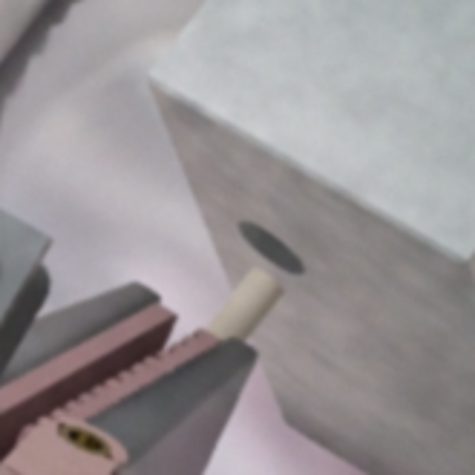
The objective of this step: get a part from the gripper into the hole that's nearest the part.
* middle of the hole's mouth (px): (271, 247)
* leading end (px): (268, 280)
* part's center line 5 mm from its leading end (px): (243, 312)
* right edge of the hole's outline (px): (304, 273)
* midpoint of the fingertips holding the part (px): (153, 392)
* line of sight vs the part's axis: 75°
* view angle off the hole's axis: 74°
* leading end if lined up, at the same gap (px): (242, 285)
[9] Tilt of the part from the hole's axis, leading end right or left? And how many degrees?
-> 0°
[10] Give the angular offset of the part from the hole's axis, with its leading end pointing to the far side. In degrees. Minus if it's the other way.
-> 0
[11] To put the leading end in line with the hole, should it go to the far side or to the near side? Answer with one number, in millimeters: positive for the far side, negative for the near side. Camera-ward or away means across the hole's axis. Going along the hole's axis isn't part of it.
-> 8.6
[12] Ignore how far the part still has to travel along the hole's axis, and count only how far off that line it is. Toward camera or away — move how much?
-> 8.6 mm away from the camera.
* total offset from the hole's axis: 8.9 mm
